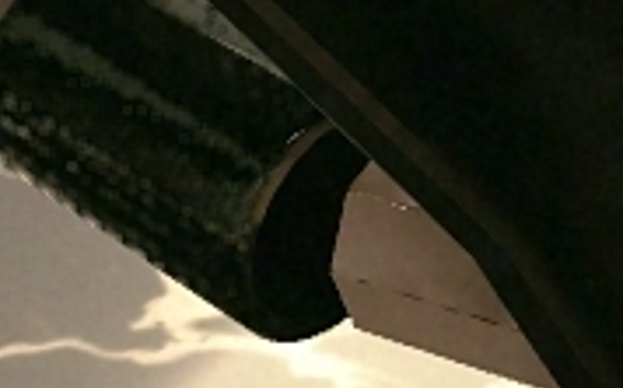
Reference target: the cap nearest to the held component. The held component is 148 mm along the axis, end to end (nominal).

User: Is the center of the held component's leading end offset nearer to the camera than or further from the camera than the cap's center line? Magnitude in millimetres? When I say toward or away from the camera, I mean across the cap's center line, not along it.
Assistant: nearer, 0.9 mm
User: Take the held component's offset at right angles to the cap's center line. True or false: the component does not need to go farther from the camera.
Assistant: False
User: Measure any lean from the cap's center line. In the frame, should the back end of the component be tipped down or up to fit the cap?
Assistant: down
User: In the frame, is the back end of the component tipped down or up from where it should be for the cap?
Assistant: up
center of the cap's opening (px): [336, 220]
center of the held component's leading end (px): [399, 231]
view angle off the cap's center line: 56 degrees
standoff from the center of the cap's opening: 5.0 mm
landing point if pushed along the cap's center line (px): [341, 196]
